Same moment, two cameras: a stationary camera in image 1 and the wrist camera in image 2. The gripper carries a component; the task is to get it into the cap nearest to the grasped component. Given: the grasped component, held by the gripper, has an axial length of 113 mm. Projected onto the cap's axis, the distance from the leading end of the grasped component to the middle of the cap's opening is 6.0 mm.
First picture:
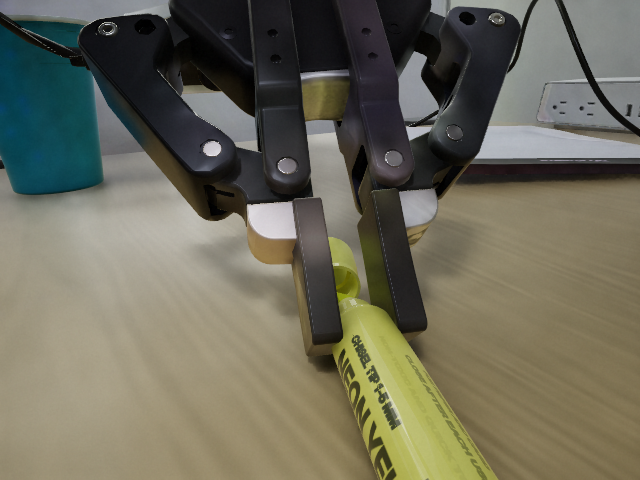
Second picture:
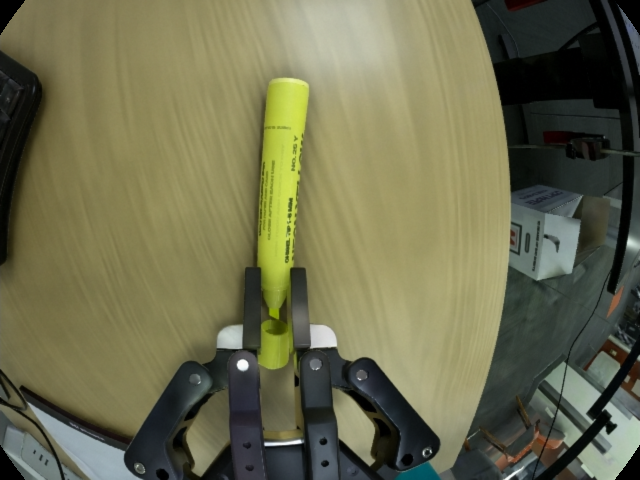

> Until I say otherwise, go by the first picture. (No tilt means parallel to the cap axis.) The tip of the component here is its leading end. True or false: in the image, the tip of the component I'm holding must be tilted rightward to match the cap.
True
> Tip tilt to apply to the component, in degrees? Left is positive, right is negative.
-3.2°
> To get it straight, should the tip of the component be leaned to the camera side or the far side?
Lean it 1.7° to the far side.
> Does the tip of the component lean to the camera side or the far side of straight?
It leans to the camera side, by 1.7°.
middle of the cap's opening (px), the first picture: (336, 288)
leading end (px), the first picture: (339, 296)
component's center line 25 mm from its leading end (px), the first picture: (361, 340)
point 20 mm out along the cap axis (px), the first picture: (347, 319)
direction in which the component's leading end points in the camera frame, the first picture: [-0.17, -0.32, 0.93]
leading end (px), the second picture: (275, 318)
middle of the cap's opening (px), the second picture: (274, 327)
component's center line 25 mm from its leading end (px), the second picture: (277, 274)
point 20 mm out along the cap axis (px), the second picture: (278, 294)
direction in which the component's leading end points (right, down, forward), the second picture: [-0.09, 0.96, 0.27]
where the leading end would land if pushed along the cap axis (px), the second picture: (275, 327)
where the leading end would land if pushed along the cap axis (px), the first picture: (336, 288)
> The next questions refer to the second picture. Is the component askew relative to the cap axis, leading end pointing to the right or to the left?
right
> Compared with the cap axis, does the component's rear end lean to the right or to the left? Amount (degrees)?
3.6° left
